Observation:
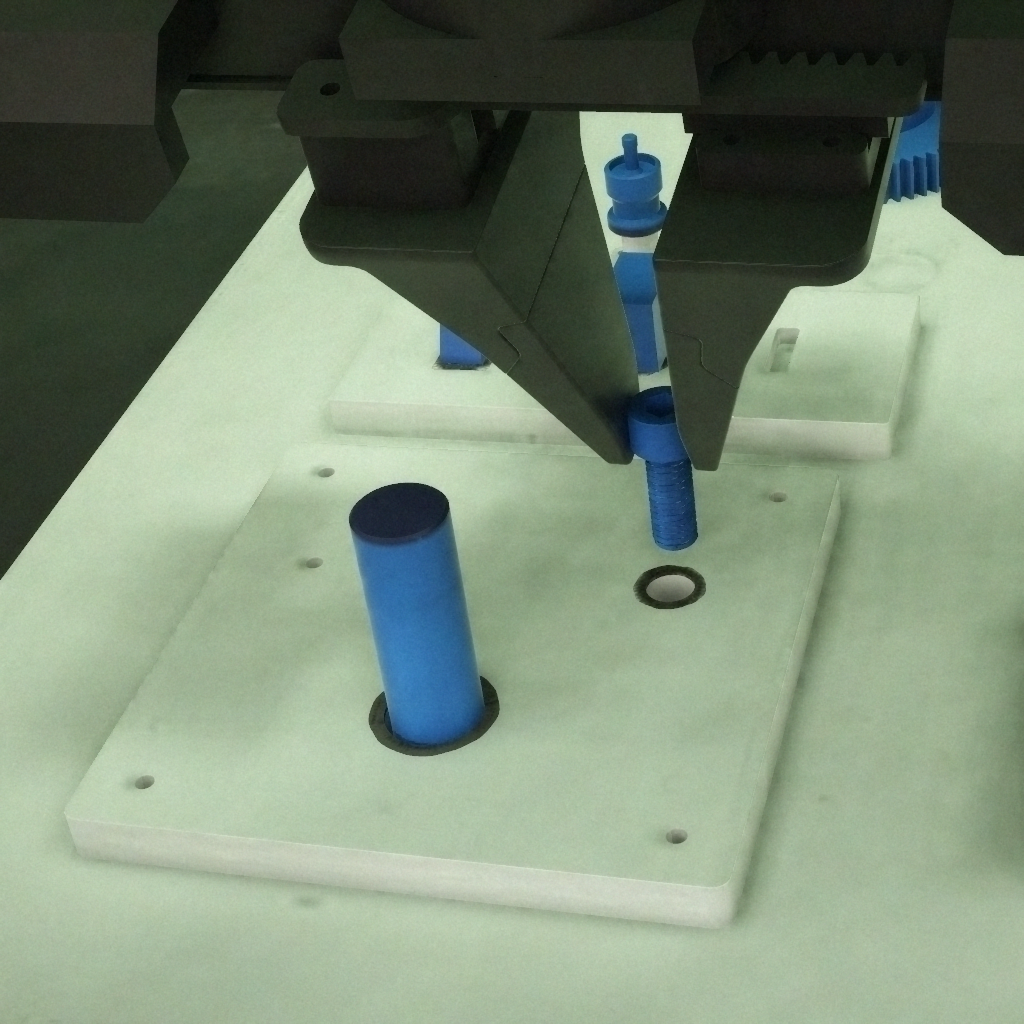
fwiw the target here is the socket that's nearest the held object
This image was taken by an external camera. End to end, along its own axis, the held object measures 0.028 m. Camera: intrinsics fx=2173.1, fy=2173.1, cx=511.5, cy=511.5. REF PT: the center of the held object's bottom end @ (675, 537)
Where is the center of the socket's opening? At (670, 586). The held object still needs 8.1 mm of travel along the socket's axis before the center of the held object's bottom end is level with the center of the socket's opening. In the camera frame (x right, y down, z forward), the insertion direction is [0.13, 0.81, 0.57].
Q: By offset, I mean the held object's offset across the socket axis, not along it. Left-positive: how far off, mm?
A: -1.8 mm
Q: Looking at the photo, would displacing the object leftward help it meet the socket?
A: Yes
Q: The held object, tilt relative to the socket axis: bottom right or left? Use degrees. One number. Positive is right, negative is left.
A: 0
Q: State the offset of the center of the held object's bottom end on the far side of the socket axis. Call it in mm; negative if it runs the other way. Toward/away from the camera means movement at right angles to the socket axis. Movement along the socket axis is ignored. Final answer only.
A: 3.5
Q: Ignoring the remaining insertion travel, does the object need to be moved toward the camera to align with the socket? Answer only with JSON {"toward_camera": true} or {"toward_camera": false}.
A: {"toward_camera": true}
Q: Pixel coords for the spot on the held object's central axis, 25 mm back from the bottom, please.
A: (664, 418)
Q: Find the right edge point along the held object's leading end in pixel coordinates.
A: (698, 534)
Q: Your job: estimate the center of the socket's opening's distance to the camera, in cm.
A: 38.5 cm
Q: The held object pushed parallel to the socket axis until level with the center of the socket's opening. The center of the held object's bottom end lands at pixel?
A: (679, 573)
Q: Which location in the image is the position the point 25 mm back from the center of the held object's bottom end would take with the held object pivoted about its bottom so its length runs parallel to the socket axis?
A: (663, 418)
